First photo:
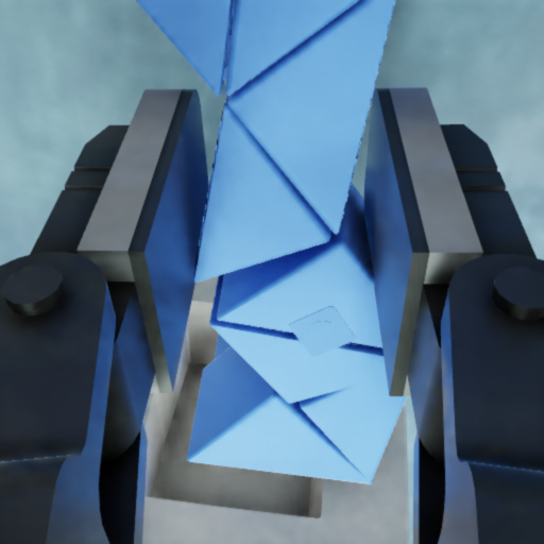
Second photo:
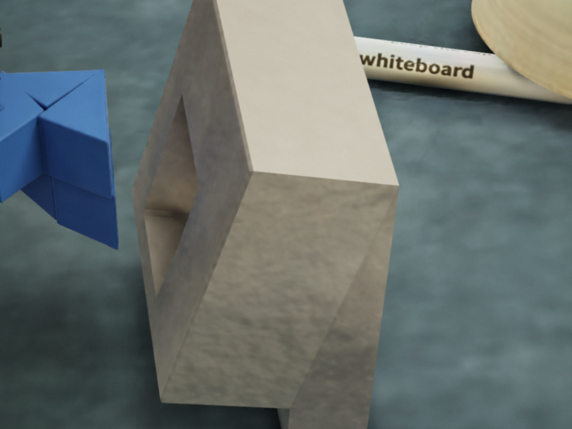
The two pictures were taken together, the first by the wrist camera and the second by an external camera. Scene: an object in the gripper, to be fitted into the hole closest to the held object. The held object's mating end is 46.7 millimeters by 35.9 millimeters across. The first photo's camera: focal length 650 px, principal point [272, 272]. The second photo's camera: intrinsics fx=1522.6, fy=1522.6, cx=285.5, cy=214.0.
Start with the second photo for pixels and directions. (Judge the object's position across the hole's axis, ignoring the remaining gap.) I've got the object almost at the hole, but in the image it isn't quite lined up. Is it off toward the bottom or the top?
top
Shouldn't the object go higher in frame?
No
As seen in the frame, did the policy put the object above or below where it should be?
Above
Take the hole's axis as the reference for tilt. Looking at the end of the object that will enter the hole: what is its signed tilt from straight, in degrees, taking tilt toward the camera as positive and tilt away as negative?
12°
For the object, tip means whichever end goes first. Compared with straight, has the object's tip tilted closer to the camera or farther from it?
Closer to the camera.
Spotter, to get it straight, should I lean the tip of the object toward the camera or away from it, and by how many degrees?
Away from the camera, 12°
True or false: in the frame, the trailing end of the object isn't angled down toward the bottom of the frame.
False
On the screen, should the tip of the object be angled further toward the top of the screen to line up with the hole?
No
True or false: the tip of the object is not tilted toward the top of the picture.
False
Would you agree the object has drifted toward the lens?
No
